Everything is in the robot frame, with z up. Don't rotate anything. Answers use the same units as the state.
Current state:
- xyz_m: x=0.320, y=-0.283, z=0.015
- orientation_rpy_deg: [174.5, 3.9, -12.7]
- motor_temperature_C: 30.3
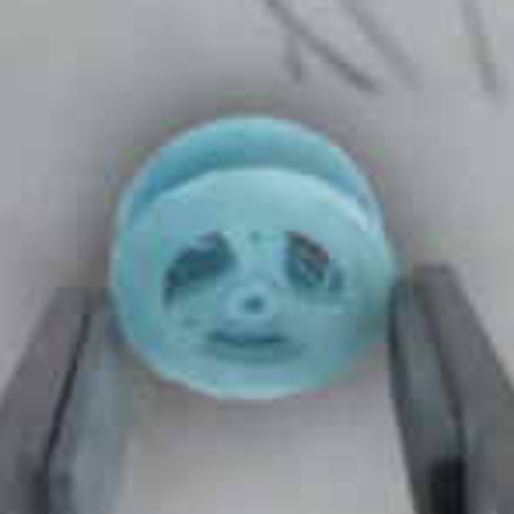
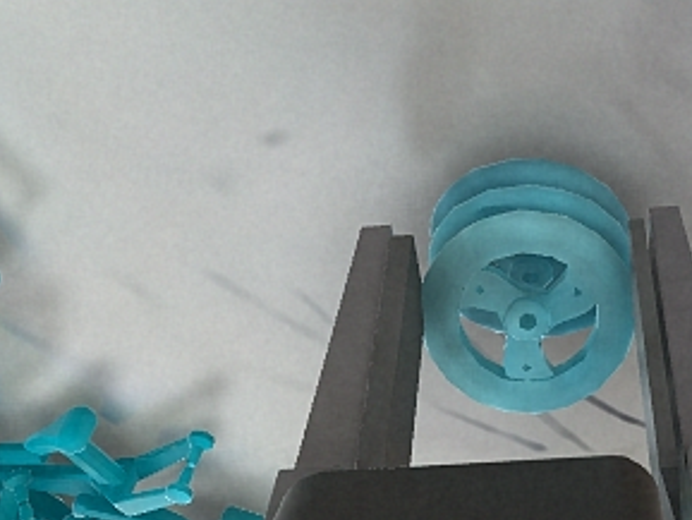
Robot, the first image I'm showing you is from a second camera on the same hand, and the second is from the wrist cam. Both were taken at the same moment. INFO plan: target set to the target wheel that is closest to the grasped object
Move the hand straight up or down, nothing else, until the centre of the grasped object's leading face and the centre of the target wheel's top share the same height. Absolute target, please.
x=0.320, y=-0.283, z=0.009
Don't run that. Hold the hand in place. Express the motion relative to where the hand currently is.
x=0.000, y=0.000, z=0.000
